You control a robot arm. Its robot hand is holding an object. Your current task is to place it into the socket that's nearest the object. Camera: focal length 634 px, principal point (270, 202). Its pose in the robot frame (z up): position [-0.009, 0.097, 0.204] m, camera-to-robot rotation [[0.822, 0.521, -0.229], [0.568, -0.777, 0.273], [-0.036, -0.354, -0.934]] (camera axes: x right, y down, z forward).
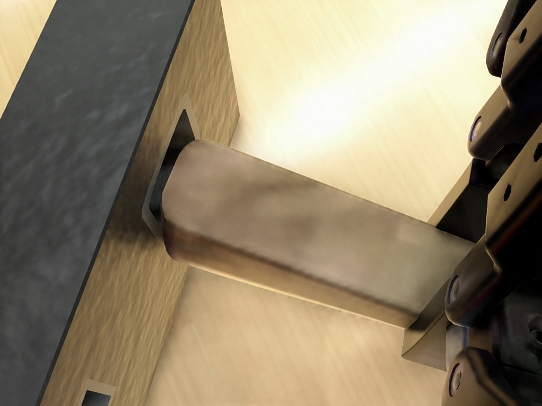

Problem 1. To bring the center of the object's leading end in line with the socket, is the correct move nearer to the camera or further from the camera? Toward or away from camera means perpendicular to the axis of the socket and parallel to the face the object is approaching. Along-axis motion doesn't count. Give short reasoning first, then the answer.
Leading end at (170, 198), socket at (176, 176)
Gap along the axis ≈ 1.1 mm
Pushed straight in, it lands at (166, 197)
Its miss has a component of 5.1 px nearer to the camera
Scale that way ≈ 1.13 px/mm
Offset = 5.1 / 1.13 = 4.5 mm
Answer: Further

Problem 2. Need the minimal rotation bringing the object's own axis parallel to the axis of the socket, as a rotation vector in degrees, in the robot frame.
[1, -4, 1]

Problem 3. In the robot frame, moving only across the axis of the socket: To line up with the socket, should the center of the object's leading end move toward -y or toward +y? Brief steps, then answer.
Move toward the bottom of the picture ≈ -5.7 mm, along [0.31, -0.89, -0.32]
Move further from the camera ≈ 4.6 mm, along [-0.11, 0.30, -0.95]
y: -5.7 × -0.89 + 4.6 × 0.3 = 6.5 mm
Answer: +y

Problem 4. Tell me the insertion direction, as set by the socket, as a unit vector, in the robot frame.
[-0.94, -0.33, 0.00]

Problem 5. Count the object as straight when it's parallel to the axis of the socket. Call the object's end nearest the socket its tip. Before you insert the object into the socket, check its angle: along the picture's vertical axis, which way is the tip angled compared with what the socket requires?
Up

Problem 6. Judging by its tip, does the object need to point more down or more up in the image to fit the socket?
down

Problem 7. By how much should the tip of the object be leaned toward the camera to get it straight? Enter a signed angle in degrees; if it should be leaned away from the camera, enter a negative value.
-3°

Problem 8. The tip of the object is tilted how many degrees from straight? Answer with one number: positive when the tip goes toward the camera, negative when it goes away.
+3°

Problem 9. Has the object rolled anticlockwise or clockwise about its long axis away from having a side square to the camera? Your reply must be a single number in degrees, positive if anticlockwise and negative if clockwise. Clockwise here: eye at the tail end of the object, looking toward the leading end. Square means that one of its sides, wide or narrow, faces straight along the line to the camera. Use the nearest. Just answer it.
-27

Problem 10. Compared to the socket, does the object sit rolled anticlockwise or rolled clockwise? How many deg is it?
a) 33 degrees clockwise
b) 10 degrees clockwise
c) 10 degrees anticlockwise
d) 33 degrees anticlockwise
b

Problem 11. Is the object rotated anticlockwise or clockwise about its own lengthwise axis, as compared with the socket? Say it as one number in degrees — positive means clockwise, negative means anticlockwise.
10

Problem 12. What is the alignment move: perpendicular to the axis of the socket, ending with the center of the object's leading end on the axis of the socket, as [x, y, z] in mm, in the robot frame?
[-2.3, 6.5, -2.5]

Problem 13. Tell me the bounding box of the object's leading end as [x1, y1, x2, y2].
[154, 146, 184, 246]

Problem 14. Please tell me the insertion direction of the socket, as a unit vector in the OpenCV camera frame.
[-0.96, -0.24, 0.13]

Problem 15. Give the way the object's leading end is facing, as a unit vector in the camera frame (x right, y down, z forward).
[-0.96, -0.27, 0.07]

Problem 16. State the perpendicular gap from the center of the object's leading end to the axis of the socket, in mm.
7.3
